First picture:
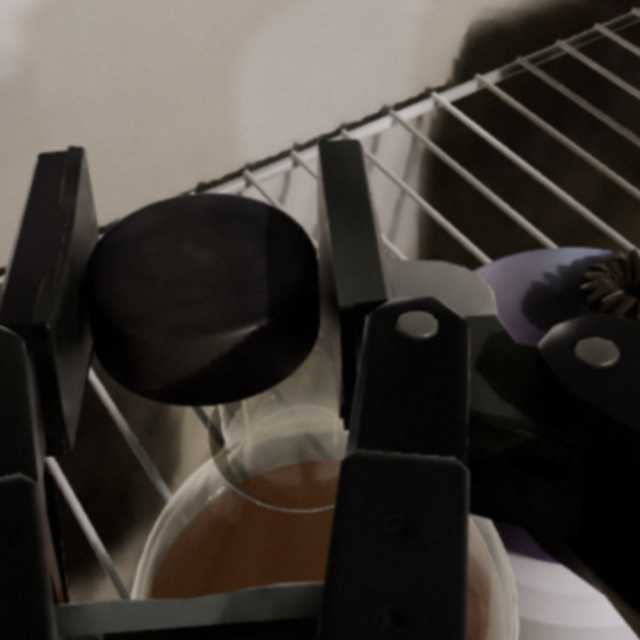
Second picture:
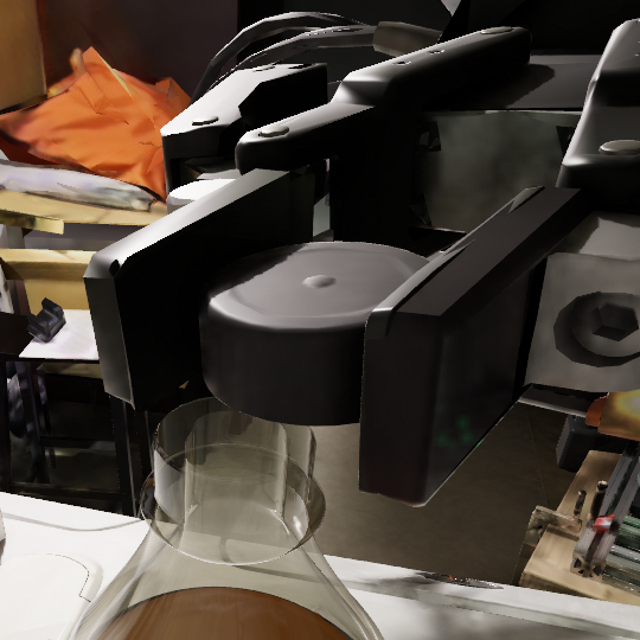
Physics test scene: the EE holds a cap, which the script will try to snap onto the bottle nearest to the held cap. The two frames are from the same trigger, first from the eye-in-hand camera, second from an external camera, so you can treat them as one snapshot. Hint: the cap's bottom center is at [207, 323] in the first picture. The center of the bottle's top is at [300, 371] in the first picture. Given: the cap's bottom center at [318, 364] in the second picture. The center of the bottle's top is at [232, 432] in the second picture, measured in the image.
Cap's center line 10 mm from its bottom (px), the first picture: [202, 267]
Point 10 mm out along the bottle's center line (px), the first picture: [296, 323]
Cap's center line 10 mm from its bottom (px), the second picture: [319, 292]
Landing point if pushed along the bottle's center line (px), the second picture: [309, 453]
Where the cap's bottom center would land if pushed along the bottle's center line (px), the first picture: [218, 391]

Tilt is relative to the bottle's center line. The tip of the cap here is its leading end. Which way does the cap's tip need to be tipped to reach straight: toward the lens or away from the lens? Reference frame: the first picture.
Away from the lens, by 3.1°.

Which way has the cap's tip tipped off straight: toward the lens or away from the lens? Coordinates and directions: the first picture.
Toward the lens, by 3.1°.

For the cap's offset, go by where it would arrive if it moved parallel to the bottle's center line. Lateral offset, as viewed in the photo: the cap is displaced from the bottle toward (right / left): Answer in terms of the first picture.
Left

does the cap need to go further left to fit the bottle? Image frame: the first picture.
no

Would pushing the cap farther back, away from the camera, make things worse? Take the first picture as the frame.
No

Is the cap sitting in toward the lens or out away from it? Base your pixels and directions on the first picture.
in
